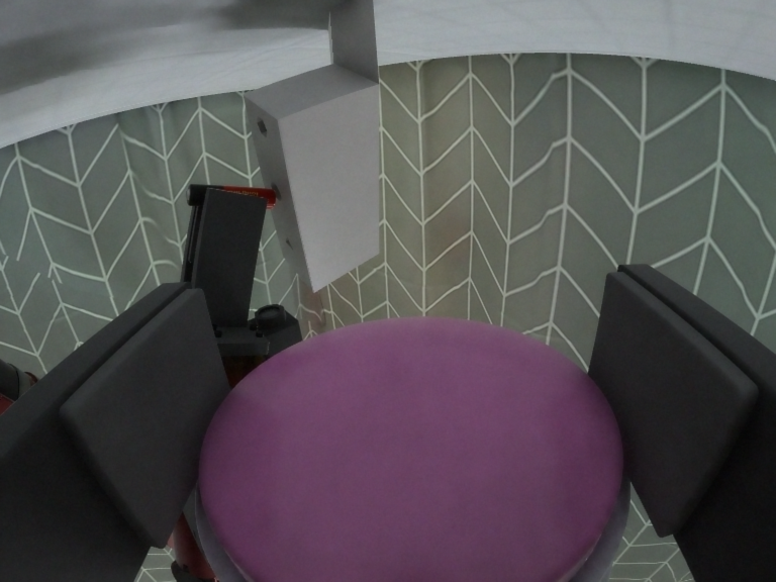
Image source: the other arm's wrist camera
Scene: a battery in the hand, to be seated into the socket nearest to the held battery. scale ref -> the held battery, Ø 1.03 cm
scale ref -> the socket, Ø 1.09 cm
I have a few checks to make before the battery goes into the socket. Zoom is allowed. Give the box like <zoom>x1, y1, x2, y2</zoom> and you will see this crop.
<zoom>200, 140, 310, 250</zoom>
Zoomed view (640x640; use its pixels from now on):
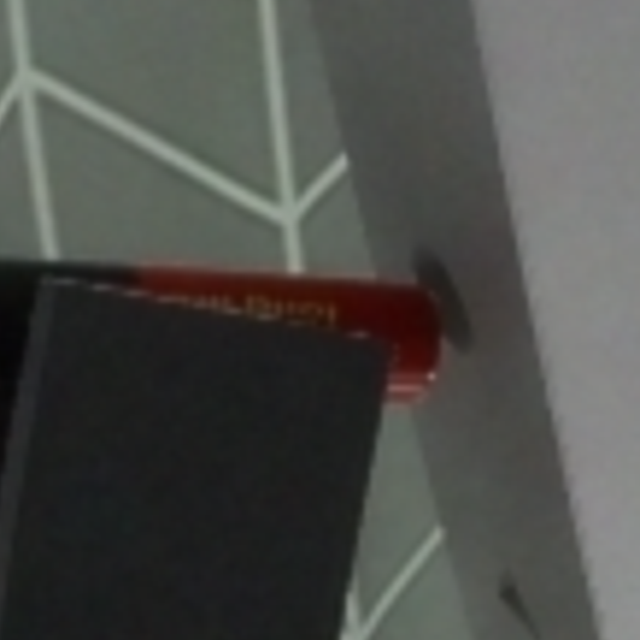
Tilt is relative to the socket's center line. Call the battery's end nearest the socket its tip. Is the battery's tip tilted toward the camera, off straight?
No.
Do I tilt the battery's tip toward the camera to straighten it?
Yes.
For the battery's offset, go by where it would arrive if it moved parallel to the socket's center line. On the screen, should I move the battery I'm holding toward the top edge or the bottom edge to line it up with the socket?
top
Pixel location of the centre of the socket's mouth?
(442, 299)
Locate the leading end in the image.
(423, 344)
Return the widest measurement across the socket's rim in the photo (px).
125
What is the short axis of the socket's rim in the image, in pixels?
34
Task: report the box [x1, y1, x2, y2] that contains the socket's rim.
[411, 242, 473, 356]
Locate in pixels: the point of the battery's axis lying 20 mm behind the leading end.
(206, 330)
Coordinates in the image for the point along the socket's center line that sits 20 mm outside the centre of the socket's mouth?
(237, 405)
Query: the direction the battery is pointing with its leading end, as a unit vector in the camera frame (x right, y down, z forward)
[0.75, -0.05, 0.65]
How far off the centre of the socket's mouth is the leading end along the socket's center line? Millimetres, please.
3 mm
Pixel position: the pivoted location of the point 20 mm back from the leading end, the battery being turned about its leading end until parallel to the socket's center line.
(220, 451)
